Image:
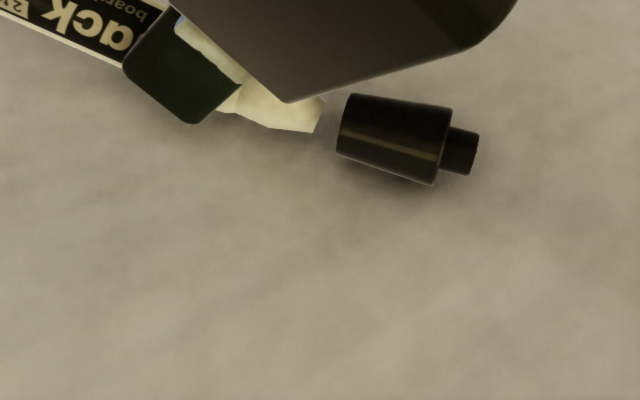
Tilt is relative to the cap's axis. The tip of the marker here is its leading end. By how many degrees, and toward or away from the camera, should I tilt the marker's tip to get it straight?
9 degrees, toward the camera.

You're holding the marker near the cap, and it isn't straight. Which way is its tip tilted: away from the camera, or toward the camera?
away

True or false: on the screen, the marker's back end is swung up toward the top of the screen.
True
